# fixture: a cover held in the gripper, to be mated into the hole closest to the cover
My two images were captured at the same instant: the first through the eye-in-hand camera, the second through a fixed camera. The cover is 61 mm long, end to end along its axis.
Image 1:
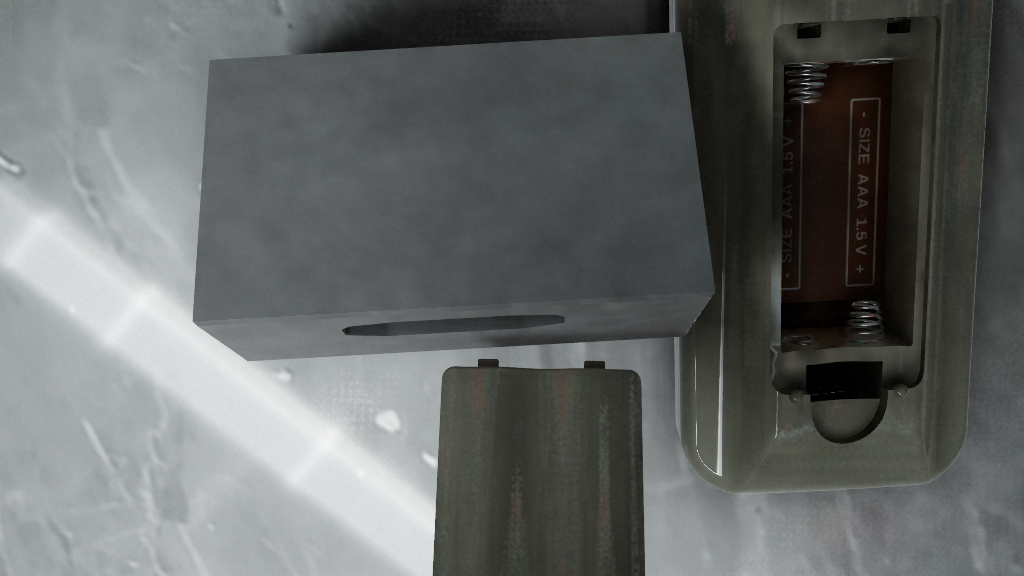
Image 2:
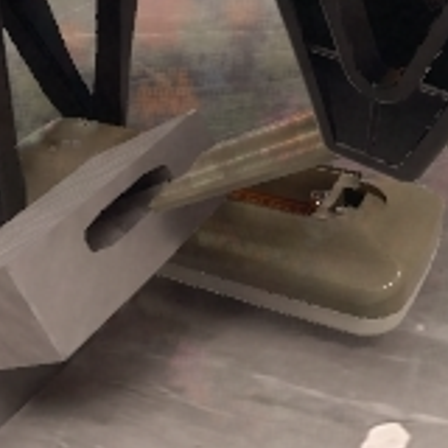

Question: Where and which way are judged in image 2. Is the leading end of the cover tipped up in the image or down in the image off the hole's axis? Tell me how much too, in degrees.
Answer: 2.3° up
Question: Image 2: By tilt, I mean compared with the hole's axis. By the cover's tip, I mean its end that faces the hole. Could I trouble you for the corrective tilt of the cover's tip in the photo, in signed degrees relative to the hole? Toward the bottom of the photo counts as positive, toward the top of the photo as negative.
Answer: +2.3°
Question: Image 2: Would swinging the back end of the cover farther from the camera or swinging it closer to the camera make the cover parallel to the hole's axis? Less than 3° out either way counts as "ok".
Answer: Farther
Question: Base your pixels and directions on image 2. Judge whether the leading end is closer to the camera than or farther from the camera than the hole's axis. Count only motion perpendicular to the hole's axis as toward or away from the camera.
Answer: Farther
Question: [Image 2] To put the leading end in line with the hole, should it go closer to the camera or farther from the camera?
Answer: Closer
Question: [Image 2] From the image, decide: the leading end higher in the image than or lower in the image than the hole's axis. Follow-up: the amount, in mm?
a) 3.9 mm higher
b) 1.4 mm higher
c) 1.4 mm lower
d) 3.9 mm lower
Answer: b
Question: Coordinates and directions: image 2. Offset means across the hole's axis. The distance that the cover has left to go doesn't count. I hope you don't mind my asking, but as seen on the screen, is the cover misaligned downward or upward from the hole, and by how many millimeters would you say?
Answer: Upward, 1.4 mm
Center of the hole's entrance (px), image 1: [454, 325]
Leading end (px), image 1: [541, 358]
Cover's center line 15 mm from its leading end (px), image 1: [539, 482]
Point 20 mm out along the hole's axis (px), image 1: [459, 490]
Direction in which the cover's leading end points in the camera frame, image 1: [0.02, -0.96, 0.28]
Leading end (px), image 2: [181, 179]
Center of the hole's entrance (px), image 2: [131, 206]
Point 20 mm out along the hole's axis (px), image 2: [209, 176]
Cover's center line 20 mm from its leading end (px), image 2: [258, 153]
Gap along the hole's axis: 4.5 mm
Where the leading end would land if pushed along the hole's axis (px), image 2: [165, 185]
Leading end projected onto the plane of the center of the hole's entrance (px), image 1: [539, 323]
